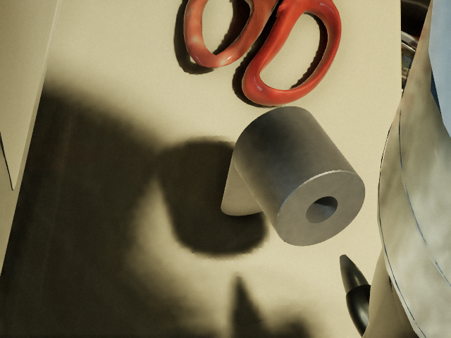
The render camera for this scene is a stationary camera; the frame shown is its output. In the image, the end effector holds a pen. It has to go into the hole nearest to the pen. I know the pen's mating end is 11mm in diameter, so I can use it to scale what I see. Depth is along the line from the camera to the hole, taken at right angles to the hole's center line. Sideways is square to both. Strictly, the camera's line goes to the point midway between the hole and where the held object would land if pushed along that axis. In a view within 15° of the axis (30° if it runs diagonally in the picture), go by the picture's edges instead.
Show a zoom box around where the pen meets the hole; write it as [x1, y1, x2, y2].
[210, 110, 400, 300]
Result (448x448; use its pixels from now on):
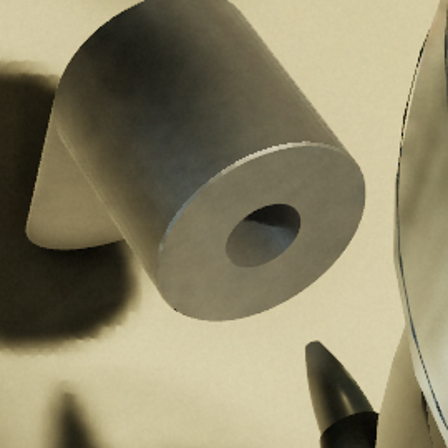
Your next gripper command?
Tilt the pen's rear end 9 deg to the right and 6 deg toward the viewer, pivoting on its leading end. Move the pen 3.4 mm to the right and 5.3 mm toward the viewer. Then slide it straight in.
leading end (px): [311, 343]
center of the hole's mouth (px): [263, 236]
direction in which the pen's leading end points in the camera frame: [-0.30, -0.76, 0.57]
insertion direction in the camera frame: [-0.39, -0.63, 0.67]
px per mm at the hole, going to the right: 6.2
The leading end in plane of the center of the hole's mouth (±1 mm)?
no
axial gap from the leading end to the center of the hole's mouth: 19.1 mm
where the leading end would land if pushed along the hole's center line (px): [256, 263]
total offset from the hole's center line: 6.3 mm
